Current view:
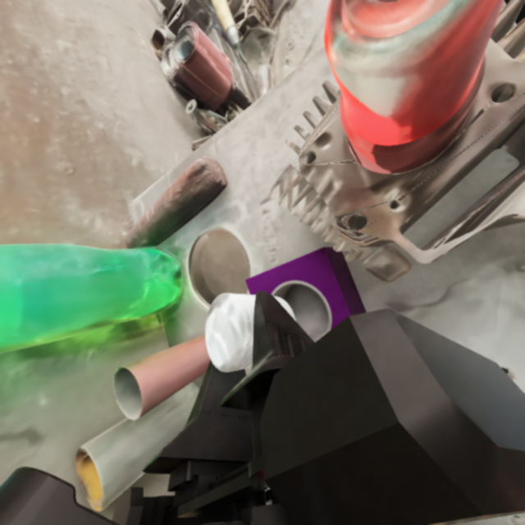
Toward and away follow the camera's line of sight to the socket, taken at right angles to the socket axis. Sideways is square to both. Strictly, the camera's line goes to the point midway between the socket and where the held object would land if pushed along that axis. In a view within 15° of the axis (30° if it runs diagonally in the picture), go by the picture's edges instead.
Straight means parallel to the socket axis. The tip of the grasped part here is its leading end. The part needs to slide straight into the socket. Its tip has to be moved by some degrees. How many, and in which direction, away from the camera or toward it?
8 degrees, away from the camera.
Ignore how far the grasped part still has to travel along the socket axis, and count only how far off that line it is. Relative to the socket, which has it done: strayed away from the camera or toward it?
away
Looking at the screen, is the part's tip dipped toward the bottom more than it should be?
Yes
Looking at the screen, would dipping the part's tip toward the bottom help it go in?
No
